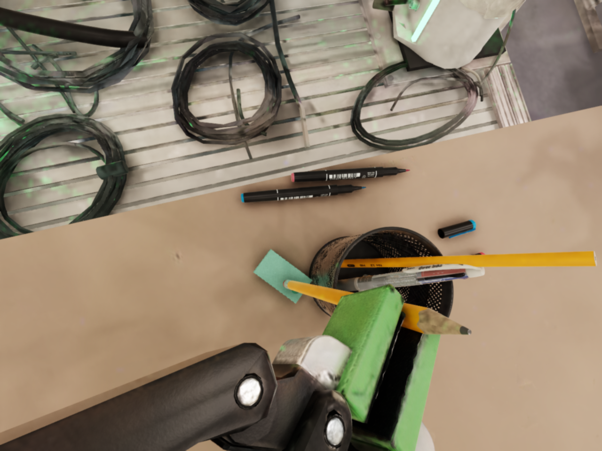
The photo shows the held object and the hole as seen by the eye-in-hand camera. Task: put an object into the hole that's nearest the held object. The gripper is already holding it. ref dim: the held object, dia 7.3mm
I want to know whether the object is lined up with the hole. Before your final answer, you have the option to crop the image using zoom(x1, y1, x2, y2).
zoom(240, 230, 340, 330)
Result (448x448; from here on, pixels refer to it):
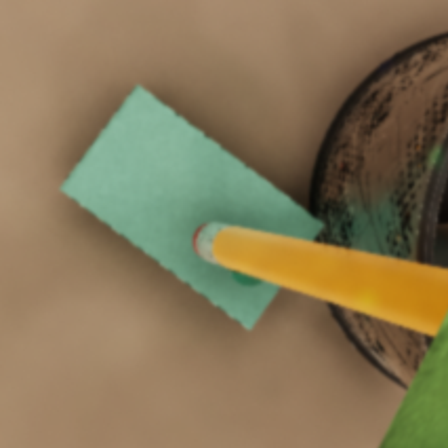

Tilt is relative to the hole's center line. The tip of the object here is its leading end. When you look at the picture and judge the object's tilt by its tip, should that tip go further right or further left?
The tip should go further right.

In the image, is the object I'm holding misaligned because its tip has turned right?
No

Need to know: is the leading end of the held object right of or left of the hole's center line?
Left

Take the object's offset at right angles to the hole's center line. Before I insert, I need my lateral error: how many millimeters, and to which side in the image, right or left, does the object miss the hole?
8.2 mm, left

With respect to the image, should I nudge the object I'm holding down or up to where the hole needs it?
down

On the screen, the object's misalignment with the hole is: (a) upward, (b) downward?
(a) upward

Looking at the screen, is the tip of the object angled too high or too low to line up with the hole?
Too low

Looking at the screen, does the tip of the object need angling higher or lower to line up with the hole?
Higher

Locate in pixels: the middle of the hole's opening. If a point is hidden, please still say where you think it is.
[250, 264]

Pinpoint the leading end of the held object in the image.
[208, 240]

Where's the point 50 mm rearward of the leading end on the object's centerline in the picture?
[287, 261]

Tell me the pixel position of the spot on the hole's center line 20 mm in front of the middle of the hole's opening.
[263, 277]

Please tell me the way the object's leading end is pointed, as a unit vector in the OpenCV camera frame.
[-0.29, 0.13, 0.95]

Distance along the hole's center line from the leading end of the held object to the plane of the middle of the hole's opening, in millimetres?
Can't tell exactly when looking along the axis: about 0 to 18 mm. A side view would settle it.

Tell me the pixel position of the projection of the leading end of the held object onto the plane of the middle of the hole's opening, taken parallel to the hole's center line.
[208, 239]
